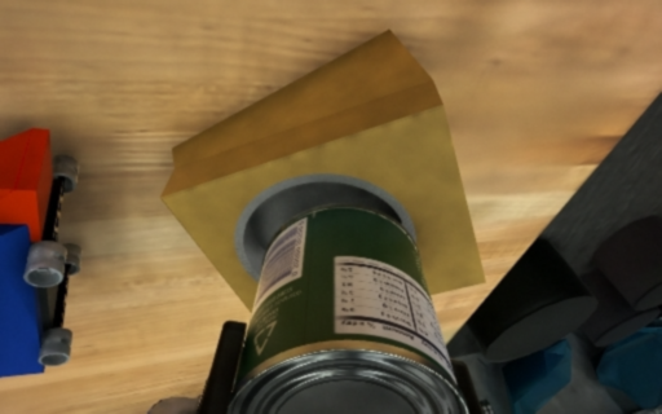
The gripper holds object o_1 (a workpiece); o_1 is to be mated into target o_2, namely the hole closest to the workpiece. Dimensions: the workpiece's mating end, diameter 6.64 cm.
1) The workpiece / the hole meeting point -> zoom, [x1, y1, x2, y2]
[90, 0, 480, 390]
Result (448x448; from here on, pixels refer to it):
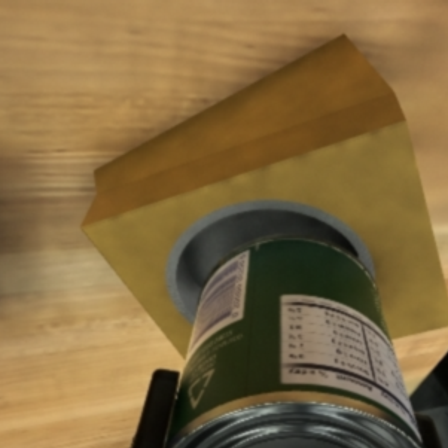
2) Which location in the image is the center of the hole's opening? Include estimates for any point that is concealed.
(270, 285)
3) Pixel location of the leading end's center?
(288, 313)
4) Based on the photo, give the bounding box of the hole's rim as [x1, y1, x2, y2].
[175, 209, 364, 344]
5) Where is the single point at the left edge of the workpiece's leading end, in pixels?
(198, 313)
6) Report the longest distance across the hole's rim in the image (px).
188
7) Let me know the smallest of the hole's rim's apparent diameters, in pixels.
135
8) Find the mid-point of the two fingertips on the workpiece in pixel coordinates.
(289, 394)
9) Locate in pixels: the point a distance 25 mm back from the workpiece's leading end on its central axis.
(290, 359)
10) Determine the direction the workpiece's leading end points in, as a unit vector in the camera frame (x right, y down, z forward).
[0.00, -0.47, 0.88]
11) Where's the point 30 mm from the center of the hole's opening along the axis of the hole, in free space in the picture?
(268, 350)
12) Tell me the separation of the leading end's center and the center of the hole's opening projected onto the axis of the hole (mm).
8.2
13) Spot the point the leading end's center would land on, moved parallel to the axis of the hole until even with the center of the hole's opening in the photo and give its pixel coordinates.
(288, 297)
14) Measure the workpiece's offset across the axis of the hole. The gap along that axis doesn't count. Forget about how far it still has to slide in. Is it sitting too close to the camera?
No
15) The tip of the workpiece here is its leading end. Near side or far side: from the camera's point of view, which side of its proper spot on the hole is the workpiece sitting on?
Far side
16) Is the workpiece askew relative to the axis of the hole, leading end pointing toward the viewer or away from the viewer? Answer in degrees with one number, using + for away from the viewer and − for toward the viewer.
11
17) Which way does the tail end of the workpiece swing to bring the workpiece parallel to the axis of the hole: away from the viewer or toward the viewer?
away
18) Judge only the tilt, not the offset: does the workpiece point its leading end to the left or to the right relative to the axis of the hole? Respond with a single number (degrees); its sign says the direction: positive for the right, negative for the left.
0
